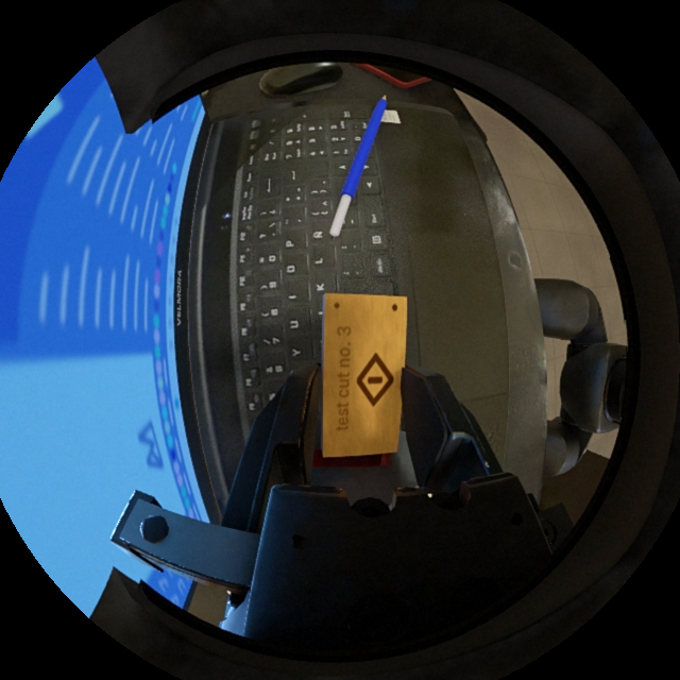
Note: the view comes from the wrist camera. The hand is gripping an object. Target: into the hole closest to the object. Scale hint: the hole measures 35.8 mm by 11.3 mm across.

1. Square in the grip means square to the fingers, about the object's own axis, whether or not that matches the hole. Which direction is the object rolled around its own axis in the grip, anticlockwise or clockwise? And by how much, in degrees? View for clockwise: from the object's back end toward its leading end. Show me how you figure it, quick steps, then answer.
Across its leading end, its midline runs from [322, 452] to [393, 447]
Square in the fingers, that would run from [322, 449] to [395, 450]
So it's rolled about 9° anticlockwise
Final answer: 9 degrees anticlockwise
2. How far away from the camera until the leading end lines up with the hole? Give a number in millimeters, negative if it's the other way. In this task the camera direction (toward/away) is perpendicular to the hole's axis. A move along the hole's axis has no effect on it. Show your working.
Leading end at [359, 450], hole at [347, 457]
Gap along the axis ≈ 5.9 mm
Pushed straight in, it lands at [358, 459]
Its miss has a component of 0.9 px nearer to the camera
Scale that way ≈ 1.5 px/mm
Offset = 0.9 / 1.5 = 0.6 mm
Final answer: 0.6
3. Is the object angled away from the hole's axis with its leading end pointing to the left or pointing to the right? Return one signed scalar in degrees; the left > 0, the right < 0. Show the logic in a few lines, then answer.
Leading end at [359, 450]
50 mm back along its center line: [364, 340]
If it were straight, that would be at [366, 348]
The difference has a component of 2.6 px to the left
At about 2.62 px/mm, that's 2.6 / 2.62 = 1.0 mm
Its back end leans asin(1.0 / 50) = 1° that way, so its leading end points to the right
Final answer: -1
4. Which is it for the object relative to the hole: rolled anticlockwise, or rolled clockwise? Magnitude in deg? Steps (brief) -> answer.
Across its leading end, its midline runs from [322, 452] to [393, 447]
Matched to the hole, that would run from [321, 450] to [395, 449]
So it's rolled about 7° anticlockwise
Final answer: 7 degrees anticlockwise
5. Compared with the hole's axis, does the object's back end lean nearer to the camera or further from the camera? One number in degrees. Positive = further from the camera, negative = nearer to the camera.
15
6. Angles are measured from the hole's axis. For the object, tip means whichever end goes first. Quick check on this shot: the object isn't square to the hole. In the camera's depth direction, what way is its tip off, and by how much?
Toward the camera, 15°
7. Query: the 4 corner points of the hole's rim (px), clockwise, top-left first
[310, 449], [383, 448], [387, 465], [308, 466]
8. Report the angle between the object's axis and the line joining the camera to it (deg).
60
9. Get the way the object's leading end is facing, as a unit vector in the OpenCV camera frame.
[-0.02, 1.00, 0.10]
